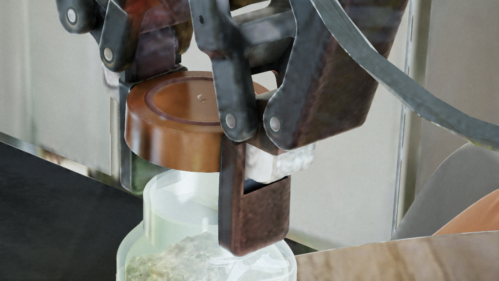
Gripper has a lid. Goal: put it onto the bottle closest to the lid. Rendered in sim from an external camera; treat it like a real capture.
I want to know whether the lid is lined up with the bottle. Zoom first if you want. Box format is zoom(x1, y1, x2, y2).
zoom(90, 20, 350, 280)
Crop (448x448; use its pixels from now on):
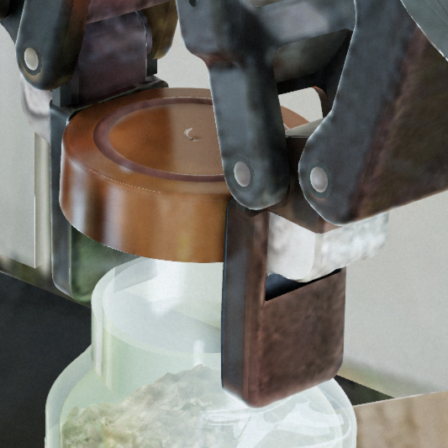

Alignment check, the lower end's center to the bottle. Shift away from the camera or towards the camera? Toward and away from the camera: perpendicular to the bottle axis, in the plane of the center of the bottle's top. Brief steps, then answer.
Lower end at [191, 204], bottle at [202, 301]
Gap along the axis ≈ 20.6 mm
Pushed straight on, it lands at [189, 309]
Its miss has a component of 8.8 px towards the camera
Scale that way ≈ 2.94 px/mm
Offset = 8.8 / 2.94 = 3.0 mm
=> away

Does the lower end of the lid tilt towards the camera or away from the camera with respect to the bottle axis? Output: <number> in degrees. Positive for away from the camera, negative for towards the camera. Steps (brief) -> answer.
If it were straight, the lid would be seen about 61° from end-on
It's seen about 65° from end-on
Its upper end leans 65 - 61 = 4° away from the camera, so its lower end points towards the camera
=> -4

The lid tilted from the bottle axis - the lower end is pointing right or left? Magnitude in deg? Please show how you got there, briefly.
Lower end at [191, 204]
10 mm back along its center line: [194, 150]
If it were straight, that would be at [192, 151]
The difference has a component of 1.9 px right
At about 5.98 px/mm, that's 1.9 / 5.98 = 0.3 mm
Its upper end leans asin(0.3 / 10) = 2° that way, so its lower end points left
=> 2° left

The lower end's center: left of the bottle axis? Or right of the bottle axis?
left

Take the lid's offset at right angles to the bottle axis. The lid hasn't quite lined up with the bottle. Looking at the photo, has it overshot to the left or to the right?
It has overshot to the left.
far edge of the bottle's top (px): [203, 245]
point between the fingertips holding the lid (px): [190, 342]
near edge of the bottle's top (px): [202, 359]
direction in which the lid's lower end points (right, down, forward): [-0.06, 0.90, 0.42]
